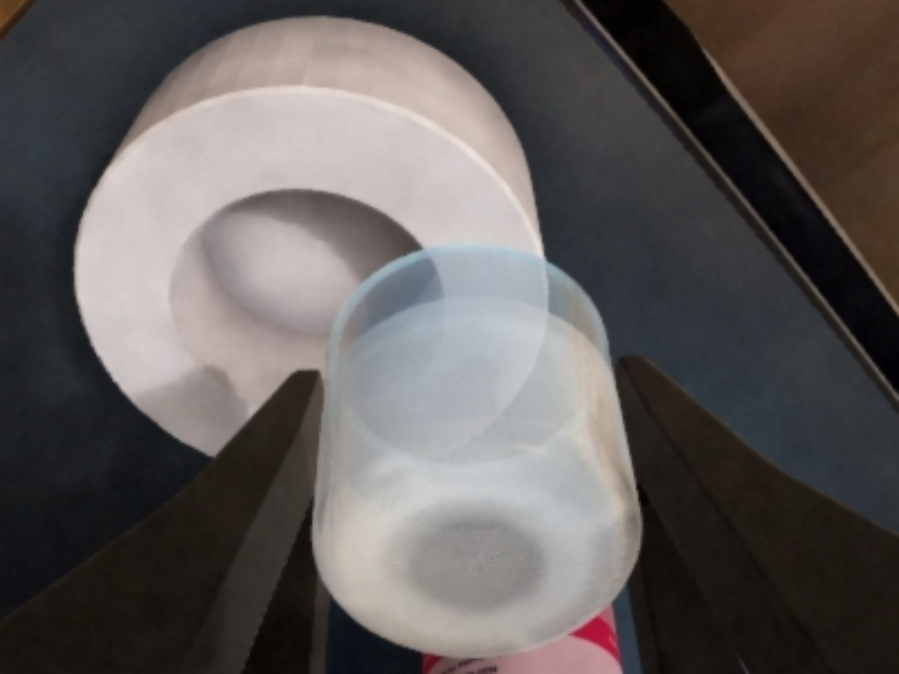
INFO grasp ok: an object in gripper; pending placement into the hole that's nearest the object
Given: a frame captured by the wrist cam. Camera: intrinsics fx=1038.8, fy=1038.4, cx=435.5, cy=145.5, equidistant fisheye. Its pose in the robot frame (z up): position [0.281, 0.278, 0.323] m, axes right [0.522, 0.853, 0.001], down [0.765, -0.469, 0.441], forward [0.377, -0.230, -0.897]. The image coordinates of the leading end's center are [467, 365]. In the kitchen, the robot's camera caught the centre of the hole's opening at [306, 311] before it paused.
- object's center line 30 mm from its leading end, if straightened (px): [475, 543]
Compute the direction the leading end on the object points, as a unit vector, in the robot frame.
[0.06, -0.04, -1.00]
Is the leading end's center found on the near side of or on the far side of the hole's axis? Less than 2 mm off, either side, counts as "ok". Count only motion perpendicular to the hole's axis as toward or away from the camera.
near side
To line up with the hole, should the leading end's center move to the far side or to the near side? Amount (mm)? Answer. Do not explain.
far side, 3.6 mm
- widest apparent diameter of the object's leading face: 281 px
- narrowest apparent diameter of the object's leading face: 231 px
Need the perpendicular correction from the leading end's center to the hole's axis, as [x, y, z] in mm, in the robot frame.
[-9.9, -19.5, 0.0]
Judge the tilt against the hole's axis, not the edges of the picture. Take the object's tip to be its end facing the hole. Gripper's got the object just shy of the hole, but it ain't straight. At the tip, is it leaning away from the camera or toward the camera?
Away
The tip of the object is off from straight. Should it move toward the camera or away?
toward
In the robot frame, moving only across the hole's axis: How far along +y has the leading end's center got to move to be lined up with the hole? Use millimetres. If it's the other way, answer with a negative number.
-19.5
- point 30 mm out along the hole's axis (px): [279, 461]
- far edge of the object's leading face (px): [454, 472]
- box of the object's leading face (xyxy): [326, 240, 607, 472]
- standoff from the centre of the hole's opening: 14.0 mm
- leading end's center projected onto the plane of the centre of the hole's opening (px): [465, 301]
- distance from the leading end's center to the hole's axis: 21.9 mm
